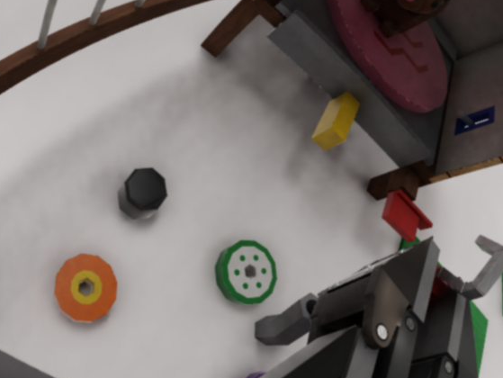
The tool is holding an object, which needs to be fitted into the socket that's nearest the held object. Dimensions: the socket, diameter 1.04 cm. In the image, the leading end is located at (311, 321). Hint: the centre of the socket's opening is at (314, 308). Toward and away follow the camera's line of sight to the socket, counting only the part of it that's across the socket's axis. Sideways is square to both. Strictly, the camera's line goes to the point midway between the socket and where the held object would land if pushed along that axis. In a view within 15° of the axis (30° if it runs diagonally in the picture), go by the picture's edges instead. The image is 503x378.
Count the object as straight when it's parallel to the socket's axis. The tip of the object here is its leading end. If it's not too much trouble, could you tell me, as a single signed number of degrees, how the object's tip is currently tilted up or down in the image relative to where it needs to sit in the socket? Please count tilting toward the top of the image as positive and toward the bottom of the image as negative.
+9.7°

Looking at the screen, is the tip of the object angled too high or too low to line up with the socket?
Too high

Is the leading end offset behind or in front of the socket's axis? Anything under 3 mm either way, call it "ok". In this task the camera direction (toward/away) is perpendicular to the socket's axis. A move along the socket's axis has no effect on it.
In front

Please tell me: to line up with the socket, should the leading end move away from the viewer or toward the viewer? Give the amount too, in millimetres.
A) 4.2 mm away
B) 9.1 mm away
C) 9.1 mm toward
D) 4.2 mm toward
B
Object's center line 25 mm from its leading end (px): (346, 309)
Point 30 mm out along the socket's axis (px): (352, 281)
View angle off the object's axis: 41.3 deg
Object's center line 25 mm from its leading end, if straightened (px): (343, 299)
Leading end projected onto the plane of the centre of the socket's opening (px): (308, 323)
